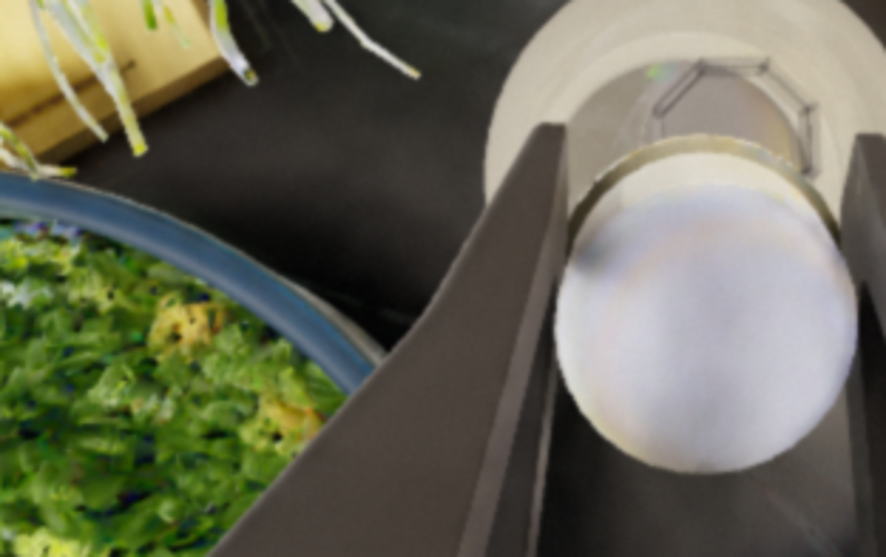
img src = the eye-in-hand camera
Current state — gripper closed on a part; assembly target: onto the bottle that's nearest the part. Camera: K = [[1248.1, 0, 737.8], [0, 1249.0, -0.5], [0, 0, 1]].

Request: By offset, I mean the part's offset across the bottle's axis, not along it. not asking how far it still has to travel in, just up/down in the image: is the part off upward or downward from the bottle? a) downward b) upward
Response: a
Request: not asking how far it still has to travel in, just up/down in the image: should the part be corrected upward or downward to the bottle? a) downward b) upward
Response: b
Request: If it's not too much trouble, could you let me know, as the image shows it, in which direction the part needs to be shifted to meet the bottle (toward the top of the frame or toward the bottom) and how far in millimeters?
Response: Toward the top of the frame, 18.1 mm
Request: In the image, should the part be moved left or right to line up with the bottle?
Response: Right
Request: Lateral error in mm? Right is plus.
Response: -6.5 mm
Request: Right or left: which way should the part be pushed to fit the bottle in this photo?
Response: It should be pushed to the right.
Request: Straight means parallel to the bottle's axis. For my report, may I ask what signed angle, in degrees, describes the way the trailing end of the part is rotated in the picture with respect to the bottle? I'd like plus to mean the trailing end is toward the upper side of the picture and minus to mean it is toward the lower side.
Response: -12°
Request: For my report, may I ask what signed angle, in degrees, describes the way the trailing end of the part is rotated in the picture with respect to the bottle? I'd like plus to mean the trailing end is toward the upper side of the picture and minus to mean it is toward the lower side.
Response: -12°
